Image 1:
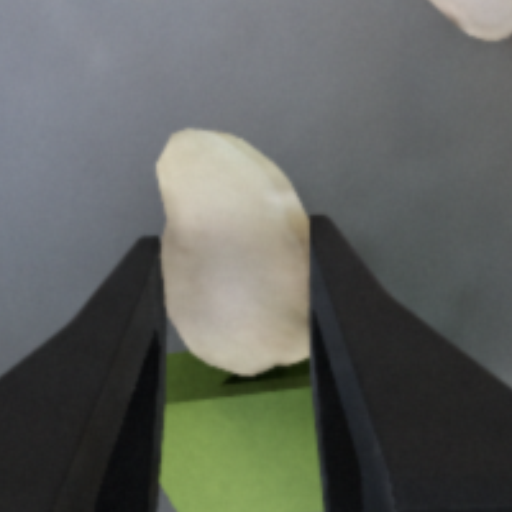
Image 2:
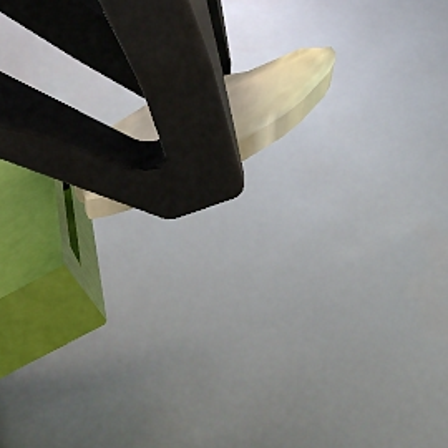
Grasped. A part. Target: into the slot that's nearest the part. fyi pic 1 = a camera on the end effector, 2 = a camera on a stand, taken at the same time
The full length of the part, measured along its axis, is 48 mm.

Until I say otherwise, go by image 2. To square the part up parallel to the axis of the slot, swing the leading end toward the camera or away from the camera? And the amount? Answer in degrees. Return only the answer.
10° toward

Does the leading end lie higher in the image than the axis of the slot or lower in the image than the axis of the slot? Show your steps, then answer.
Leading end at (73, 183), slot at (70, 214)
Gap along the axis ≈ 2.0 mm
Pushed straight in, it lands at (63, 189)
Its miss has a component of 25.5 px up in the image
Scale that way ≈ 6.07 px/mm
Offset = 25.5 / 6.07 = 4.2 mm
Answer: higher

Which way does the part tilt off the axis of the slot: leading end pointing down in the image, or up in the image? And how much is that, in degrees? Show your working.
Leading end at (73, 183)
30 mm back along its center line: (233, 113)
If it were straight, that would be at (232, 97)
The difference has a component of 14.5 px down in the image
At about 6.28 px/mm, that's 14.5 / 6.28 = 2.3 mm
Its rear end leans asin(2.3 / 30) = 4° that way, so its leading end points up in the image
Answer: 4° up

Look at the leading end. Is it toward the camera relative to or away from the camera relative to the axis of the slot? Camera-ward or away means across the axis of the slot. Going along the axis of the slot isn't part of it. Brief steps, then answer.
Image 2: leading end at (73, 183), slot at (70, 214)
Image 1: leading end at (256, 372), slot at (292, 370)
Let g be the gap along the axis, d the offset away from image 2's camera, and s the offset downward in image 2
s ≈ -4.2 mm
In image 2 it looks 2.9 mm out along the axis: 0.97 g + 0.23 d = 2.9
In image 1 it looks -5.9 mm across the axis (right is positive): -0.59 d + 0.8 s = -5.9
Solving: g = 2.0 mm, d = 4.3 mm
Answer: away
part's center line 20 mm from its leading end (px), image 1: (238, 283)
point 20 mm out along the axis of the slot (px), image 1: (255, 281)
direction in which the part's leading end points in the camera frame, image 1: [0.10, 0.70, 0.70]
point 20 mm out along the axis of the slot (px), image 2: (176, 157)
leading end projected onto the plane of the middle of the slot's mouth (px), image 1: (260, 380)
